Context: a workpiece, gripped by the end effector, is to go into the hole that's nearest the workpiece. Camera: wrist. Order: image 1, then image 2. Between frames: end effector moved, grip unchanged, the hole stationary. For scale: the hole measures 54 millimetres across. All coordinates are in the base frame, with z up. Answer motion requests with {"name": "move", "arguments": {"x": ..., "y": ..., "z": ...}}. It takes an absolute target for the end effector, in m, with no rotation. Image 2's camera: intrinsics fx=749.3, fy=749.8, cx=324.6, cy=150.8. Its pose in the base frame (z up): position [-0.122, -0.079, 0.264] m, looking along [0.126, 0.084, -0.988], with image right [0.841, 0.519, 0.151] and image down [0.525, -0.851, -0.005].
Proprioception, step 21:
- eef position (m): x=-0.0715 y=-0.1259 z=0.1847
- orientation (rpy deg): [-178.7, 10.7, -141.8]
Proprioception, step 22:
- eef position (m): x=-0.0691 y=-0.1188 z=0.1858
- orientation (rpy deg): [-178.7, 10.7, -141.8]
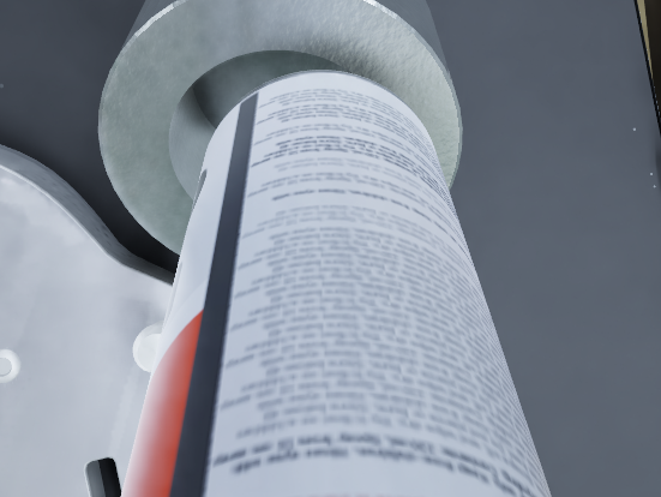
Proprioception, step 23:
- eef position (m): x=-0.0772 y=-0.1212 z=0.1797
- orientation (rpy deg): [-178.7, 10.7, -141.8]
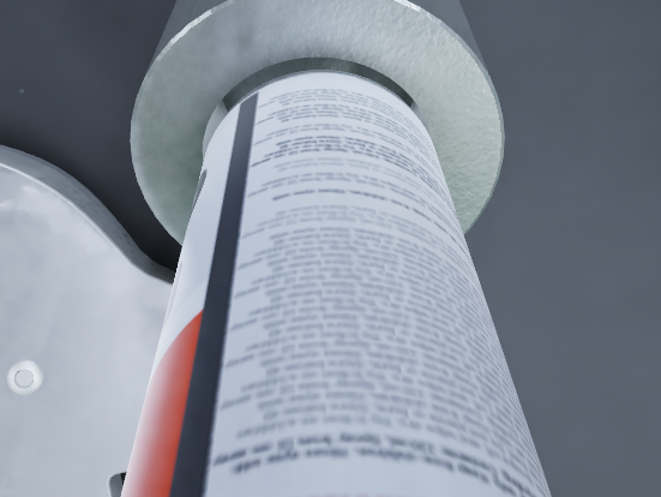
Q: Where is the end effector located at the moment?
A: x=-0.0772 y=-0.1212 z=0.1797
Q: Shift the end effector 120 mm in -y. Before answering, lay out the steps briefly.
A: Now at x=-0.0772 y=-0.1212 z=0.1797
Move by x=0.0000 y=-0.1200 z=0.0000
x: -0.0772 + 0.0000 = -0.0772
y: -0.1212 - 0.1200 = -0.2412
z: 0.1797 + 0.0000 = 0.1797
So: {"name": "move", "arguments": {"x": -0.0772, "y": -0.2412, "z": 0.1797}}
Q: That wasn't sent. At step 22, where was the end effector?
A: x=-0.0691 y=-0.1188 z=0.1858
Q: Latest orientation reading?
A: [-178.7, 10.7, -141.8]
